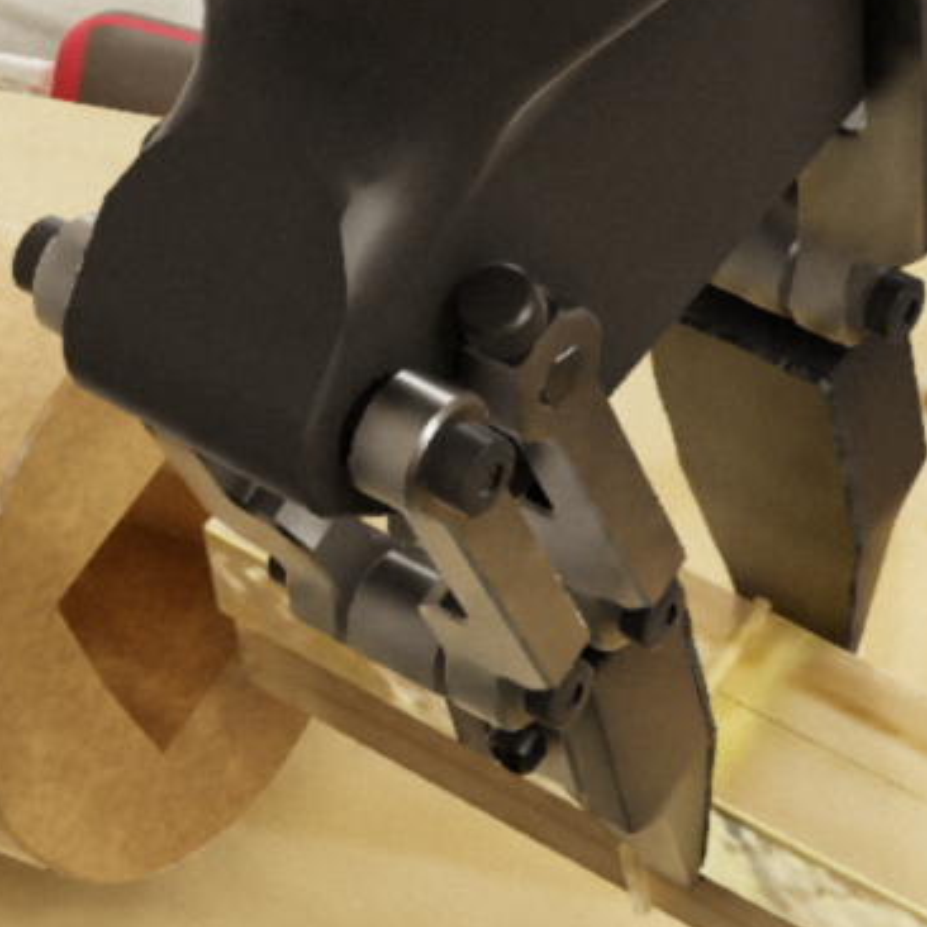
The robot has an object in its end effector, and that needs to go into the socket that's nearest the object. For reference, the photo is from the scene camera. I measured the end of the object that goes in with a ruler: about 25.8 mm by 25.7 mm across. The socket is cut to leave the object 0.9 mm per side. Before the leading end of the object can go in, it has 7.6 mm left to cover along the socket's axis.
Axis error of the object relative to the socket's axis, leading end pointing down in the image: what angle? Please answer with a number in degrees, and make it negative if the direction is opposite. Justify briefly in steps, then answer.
Leading end at [291, 528]
50 mm back along its center line: [680, 737]
If it were straight, that would be at [684, 649]
The difference has a component of 84.9 px down in the image
At about 10.06 px/mm, that's 84.9 / 10.06 = 8.4 mm
Its back end leans asin(8.4 / 50) = 10° that way, so its leading end points up in the image
=> -10
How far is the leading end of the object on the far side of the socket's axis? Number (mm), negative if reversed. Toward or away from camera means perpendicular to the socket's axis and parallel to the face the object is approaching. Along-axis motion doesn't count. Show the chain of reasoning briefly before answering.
Leading end at [291, 528], socket at [179, 588]
Gap along the axis ≈ 7.6 mm
Pushed straight in, it lands at [235, 511]
Its miss has a component of 30.0 px away from the camera
Scale that way ≈ 5.74 px/mm
Offset = 30.0 / 5.74 = 5.2 mm
=> 5.2
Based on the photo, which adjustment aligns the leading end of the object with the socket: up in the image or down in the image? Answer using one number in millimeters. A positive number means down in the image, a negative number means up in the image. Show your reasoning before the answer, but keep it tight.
Leading end at [291, 528], socket at [179, 588]
Gap along the axis ≈ 7.6 mm
Pushed straight in, it lands at [235, 511]
Its miss has a component of 90.9 px up in the image
Scale that way ≈ 9.51 px/mm
Offset = 90.9 / 9.51 = 9.6 mm
=> 9.6
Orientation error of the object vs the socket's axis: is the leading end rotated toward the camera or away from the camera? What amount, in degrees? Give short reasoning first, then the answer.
If it were straight, the object would be seen about 54° from end-on
It's seen about 62° from end-on
Its back end leans 62 - 54 = 8° away from the camera, so its leading end points toward the camera
=> Toward, 8 degrees
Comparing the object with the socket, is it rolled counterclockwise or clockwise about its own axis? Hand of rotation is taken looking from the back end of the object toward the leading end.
Clockwise
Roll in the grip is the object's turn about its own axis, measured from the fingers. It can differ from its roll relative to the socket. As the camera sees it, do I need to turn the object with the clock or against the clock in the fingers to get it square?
against
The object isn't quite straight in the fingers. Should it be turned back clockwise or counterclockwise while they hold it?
It should be turned back counterclockwise, 8 degrees.
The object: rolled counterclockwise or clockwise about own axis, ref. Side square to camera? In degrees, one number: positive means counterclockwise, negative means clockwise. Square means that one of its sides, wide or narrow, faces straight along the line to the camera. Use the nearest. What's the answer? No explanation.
-31
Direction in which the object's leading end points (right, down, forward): [-0.81, -0.43, 0.40]
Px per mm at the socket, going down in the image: 9.6
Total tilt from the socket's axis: 12 degrees
